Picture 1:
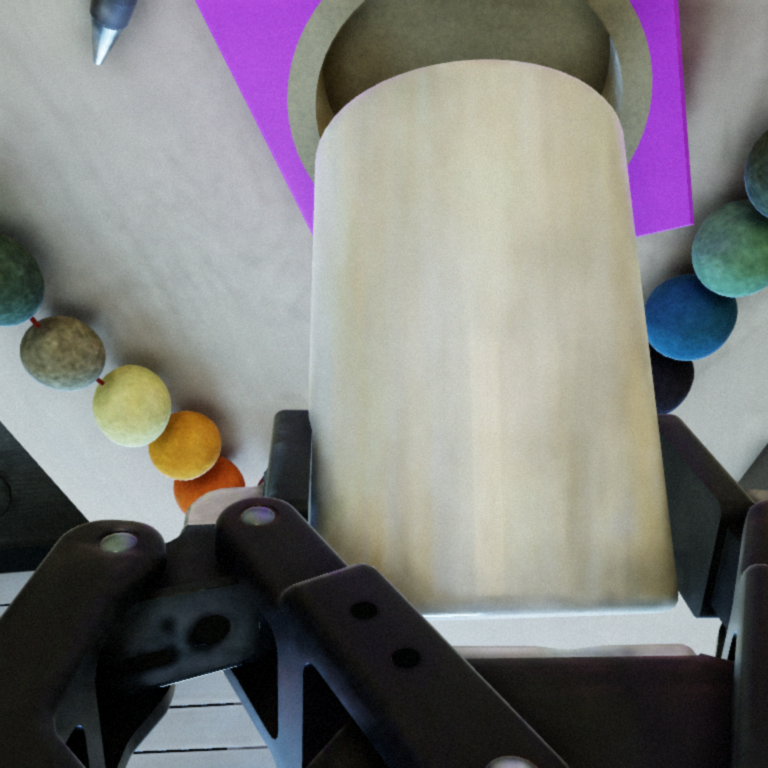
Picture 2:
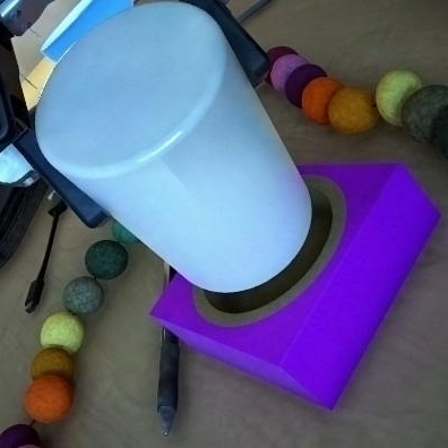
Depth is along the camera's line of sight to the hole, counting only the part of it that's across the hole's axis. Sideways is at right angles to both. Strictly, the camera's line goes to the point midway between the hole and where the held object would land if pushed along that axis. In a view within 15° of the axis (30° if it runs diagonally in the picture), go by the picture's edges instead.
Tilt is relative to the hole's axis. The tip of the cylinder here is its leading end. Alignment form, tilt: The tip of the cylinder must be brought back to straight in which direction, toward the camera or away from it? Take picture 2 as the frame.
The tip must be brought back 23° toward the camera.
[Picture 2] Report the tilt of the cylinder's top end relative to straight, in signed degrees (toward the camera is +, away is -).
+23°
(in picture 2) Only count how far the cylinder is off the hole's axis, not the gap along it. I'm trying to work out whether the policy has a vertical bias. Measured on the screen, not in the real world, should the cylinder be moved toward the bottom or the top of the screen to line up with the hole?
Top
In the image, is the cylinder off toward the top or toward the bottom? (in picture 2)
Bottom
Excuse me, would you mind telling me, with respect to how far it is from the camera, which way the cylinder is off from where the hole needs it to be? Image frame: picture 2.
Too far from the camera
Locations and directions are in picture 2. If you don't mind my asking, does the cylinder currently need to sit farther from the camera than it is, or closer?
closer
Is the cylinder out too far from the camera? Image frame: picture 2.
Yes
